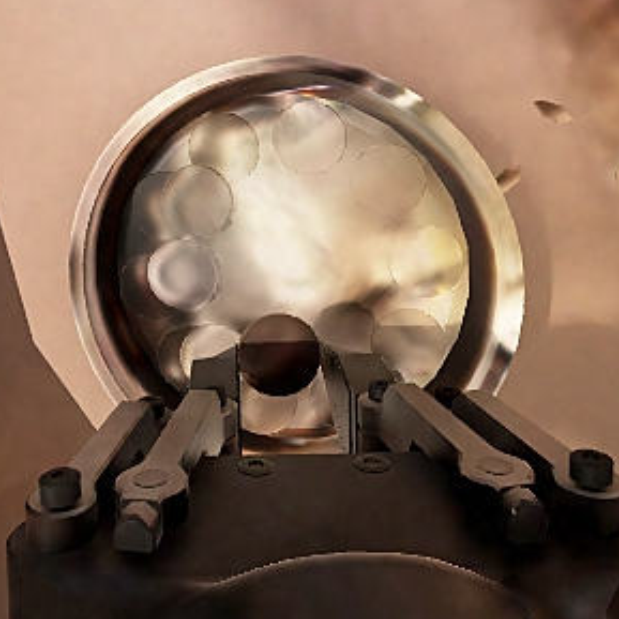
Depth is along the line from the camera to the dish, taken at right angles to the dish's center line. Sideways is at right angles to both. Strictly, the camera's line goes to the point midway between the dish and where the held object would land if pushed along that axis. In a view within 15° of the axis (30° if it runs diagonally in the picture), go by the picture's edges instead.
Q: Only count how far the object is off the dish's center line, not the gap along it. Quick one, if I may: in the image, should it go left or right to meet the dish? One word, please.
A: left

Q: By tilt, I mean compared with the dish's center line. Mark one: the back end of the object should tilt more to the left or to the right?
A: left

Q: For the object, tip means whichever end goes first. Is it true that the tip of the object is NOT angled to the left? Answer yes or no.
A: no

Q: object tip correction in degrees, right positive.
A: 10

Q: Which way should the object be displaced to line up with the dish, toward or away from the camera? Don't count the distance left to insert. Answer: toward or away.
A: toward

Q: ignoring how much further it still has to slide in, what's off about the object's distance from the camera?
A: it's too far

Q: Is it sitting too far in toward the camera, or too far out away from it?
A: Too far out away from it
